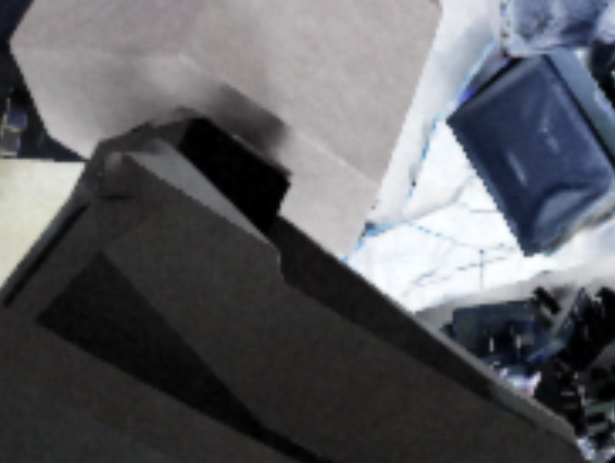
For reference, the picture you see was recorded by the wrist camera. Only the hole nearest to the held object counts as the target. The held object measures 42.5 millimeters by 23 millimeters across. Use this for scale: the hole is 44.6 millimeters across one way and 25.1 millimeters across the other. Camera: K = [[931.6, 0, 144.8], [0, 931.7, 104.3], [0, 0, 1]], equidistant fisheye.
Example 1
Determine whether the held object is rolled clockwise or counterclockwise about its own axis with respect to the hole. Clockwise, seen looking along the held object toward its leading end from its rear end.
clockwise

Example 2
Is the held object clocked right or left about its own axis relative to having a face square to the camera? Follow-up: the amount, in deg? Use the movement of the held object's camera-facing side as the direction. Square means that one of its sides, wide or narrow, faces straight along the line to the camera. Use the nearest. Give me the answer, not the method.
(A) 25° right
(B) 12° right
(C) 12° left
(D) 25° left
A

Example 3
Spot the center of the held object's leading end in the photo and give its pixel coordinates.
(189, 158)

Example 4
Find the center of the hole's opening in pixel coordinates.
(190, 159)

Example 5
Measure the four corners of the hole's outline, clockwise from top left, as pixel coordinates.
(99, 144), (185, 103), (298, 175), (193, 202)

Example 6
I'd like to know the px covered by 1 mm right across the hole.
5.1

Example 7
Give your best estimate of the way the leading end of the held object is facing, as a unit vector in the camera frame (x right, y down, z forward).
[0.43, -0.82, 0.37]

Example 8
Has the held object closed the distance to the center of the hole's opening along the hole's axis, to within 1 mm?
yes

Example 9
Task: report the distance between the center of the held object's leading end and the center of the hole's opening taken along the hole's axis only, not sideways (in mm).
0.8 mm

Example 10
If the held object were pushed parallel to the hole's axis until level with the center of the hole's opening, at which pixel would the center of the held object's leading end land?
(191, 154)
